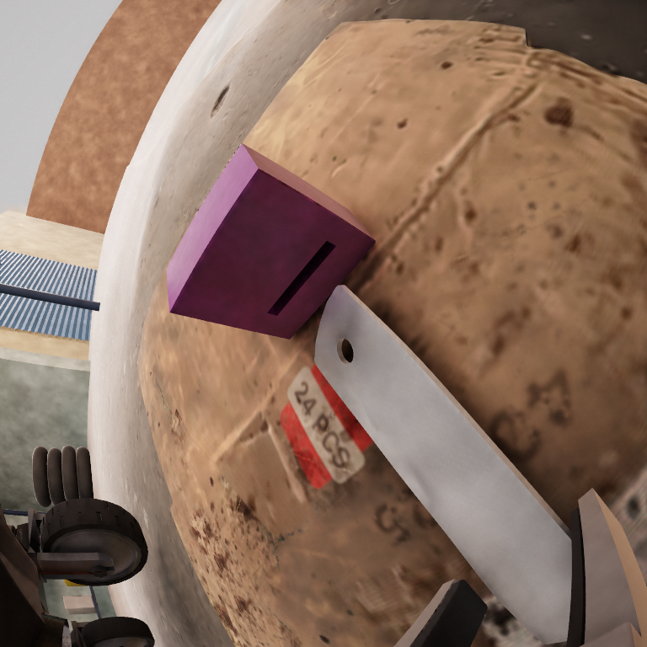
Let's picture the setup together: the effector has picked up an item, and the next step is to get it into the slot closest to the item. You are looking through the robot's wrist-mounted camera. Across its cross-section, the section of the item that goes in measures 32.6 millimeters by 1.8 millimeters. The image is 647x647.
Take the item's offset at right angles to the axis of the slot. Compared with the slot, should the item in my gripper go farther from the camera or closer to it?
It should go closer to the camera.
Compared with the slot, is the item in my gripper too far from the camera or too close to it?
It's too far from the camera.
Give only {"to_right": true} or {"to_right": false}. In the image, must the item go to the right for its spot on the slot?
{"to_right": false}
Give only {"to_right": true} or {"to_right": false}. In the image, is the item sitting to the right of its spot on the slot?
{"to_right": true}
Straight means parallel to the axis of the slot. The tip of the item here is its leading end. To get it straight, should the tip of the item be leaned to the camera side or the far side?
Lean it 4.0° to the camera side.
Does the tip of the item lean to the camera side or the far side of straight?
It leans to the far side, by 4.0°.
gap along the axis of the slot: 17.6 mm
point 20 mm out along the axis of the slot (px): (321, 321)
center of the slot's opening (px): (299, 280)
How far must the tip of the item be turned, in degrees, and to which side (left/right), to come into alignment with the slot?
9.0 degrees, right
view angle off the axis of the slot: 46.5°
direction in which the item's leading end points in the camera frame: [-0.50, -0.61, 0.62]
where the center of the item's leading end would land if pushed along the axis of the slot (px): (304, 284)
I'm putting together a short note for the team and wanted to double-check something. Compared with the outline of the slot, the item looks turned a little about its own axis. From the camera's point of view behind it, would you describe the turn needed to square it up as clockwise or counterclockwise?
Clockwise
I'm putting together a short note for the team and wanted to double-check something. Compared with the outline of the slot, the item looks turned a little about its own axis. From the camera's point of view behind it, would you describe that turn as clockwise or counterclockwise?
Counterclockwise
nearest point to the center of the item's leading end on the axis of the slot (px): (318, 316)
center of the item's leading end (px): (322, 319)
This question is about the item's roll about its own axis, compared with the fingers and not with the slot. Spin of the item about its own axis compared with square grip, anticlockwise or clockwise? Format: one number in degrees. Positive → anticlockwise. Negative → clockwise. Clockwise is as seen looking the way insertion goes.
+21.7
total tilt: 9.8°
